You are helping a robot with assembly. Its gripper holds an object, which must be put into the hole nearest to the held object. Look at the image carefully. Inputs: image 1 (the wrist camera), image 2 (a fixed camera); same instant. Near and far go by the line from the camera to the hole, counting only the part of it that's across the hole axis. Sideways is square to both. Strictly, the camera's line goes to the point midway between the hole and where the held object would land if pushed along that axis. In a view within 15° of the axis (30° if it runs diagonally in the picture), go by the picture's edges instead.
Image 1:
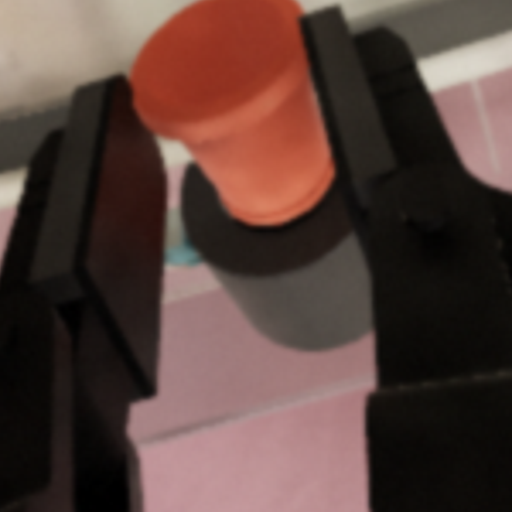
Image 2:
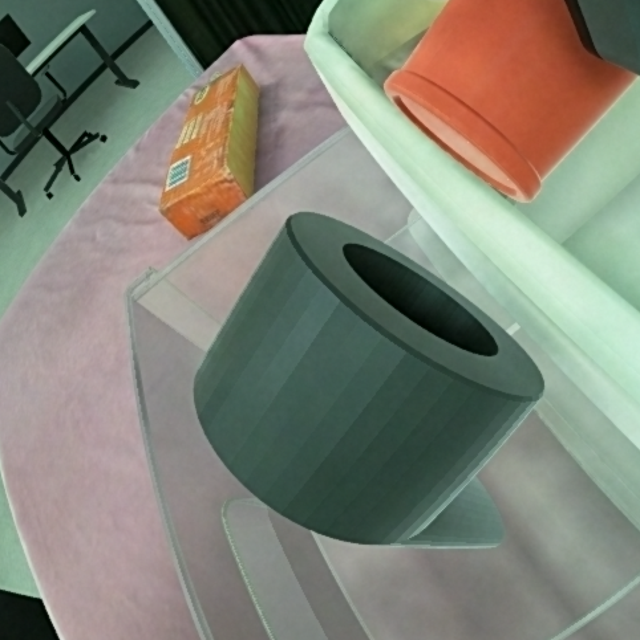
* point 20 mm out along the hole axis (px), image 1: (243, 107)
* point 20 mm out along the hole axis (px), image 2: (501, 183)

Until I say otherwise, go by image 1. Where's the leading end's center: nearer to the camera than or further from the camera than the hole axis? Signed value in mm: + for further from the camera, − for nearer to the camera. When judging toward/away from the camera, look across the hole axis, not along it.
-17

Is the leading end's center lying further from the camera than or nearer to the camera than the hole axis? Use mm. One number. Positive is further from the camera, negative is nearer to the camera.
-17
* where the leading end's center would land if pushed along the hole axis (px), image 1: (314, 233)
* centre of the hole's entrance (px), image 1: (279, 168)
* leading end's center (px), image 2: (454, 146)
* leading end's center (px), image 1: (279, 172)
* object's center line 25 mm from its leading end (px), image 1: (226, 68)
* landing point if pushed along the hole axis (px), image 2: (357, 287)

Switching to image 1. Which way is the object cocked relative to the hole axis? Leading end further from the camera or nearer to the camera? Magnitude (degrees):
nearer, 5°
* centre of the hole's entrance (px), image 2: (422, 297)
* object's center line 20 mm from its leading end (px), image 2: (556, 20)

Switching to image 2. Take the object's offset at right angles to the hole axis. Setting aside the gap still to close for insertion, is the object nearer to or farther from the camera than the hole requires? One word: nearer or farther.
nearer

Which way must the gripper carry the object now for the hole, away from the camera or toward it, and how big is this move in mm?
Away from the camera, 15 mm.
